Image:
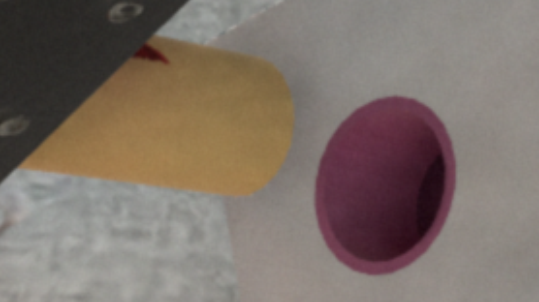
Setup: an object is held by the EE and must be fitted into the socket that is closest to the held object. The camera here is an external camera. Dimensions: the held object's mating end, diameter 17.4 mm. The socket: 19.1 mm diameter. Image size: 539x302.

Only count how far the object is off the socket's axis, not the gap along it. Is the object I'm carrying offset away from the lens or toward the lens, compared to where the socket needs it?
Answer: It's offset away from the lens.
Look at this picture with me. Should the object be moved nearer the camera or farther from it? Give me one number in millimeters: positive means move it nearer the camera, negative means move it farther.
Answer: +9.8 mm
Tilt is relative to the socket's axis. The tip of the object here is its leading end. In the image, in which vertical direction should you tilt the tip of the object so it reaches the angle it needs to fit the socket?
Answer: Down
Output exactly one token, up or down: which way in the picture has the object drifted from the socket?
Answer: up
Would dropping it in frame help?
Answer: Yes
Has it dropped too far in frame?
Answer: No
